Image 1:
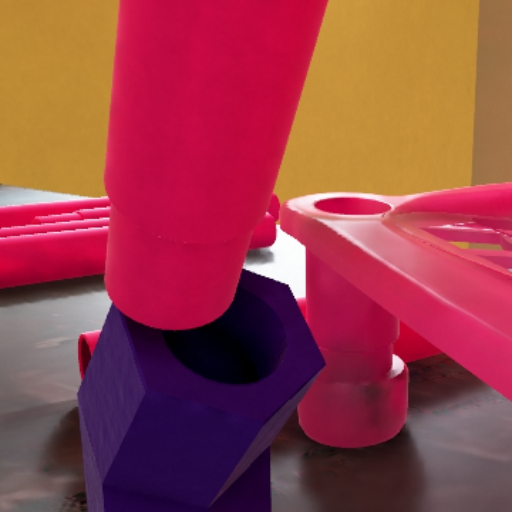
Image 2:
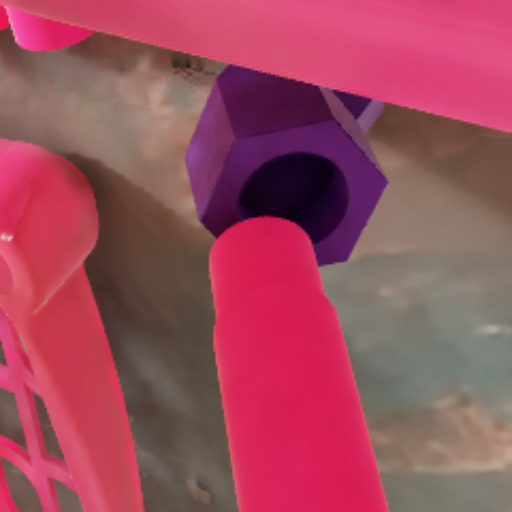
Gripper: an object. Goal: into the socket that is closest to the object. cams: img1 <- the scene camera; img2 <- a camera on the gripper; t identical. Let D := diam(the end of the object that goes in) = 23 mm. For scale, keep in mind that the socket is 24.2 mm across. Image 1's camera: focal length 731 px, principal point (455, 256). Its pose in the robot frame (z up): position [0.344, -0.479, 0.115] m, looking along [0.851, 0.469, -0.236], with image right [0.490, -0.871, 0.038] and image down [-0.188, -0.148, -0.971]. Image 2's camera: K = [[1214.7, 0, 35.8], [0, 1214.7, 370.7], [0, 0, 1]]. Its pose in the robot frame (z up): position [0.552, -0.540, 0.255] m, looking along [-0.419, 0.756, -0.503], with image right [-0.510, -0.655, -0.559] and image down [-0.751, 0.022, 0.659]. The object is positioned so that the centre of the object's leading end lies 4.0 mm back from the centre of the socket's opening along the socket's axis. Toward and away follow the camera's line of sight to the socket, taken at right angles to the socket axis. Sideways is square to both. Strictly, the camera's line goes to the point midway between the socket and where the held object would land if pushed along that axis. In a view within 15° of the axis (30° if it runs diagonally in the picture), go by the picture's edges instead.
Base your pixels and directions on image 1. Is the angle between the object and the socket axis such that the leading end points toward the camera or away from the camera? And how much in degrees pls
away, 3°

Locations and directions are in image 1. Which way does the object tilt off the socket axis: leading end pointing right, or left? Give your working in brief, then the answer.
Leading end at (171, 283)
50 mm back along its center line: (215, 54)
If it were straight, that would be at (268, 67)
The difference has a component of 51.9 px left
At about 7.35 px/mm, that's 51.9 / 7.35 = 7.1 mm
Its tail end leans asin(7.1 / 50) = 8° that way, so its leading end points right
Answer: right

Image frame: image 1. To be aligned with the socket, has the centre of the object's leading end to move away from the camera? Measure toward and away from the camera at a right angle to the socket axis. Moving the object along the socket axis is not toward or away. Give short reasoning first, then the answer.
Image 1: leading end at (171, 283), socket at (226, 330)
Image 2: leading end at (260, 255), socket at (293, 202)
Let g be the gap along the axis, d the offset away from image 1's camera, and s the offset to the right in image 1
s ≈ -12.7 mm
In image 1 it looks 3.4 mm out along the axis: 0.67 g + 0.74 d + 0.05 s = 3.4
In image 2 it looks 8.2 mm out along the axis: 0.51 g - 0.64 d - 0.57 s = 8.2
Solving: g = 4.1 mm, d = 1.8 mm
Answer: no
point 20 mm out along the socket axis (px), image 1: (263, 262)
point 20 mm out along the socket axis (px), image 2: (310, 249)
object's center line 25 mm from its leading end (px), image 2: (275, 332)
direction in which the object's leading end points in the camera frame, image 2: [0.00, -0.70, 0.71]
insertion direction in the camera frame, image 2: [-0.01, -0.59, 0.81]
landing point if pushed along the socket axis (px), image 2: (257, 246)
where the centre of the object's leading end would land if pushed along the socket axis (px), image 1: (165, 297)

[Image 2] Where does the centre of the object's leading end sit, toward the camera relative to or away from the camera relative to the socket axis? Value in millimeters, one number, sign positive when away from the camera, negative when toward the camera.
+7.5

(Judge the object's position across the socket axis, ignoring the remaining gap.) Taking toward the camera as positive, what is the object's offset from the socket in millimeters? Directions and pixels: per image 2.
-7.5 mm
